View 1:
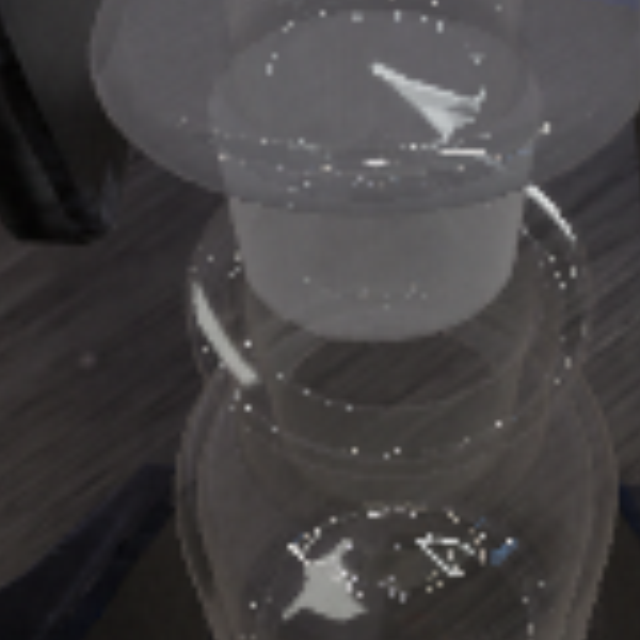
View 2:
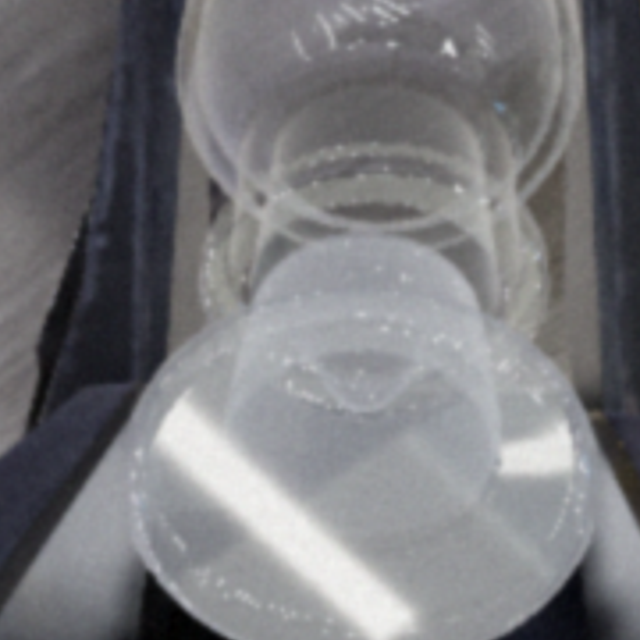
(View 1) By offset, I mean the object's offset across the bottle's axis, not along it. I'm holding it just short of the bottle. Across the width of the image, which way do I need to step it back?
To the right.

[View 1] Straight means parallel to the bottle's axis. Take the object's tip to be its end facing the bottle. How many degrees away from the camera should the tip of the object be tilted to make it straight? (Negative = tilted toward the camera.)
9°
